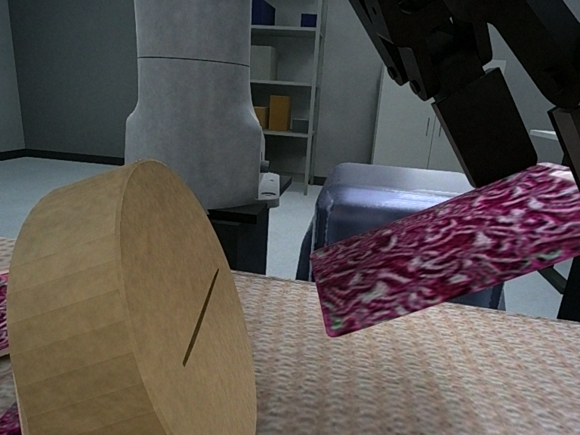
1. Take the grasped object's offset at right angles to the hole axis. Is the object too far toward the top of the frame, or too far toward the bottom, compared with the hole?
Too far toward the bottom
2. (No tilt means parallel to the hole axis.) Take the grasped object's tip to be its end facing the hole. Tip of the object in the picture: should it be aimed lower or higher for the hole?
higher
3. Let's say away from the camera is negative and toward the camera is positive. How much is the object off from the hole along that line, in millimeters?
-1.4 mm
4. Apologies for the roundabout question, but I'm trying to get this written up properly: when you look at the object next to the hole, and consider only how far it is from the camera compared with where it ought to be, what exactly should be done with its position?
Move it closer to the camera
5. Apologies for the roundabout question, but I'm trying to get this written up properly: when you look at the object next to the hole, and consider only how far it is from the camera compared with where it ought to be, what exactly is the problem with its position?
It's too far from the camera
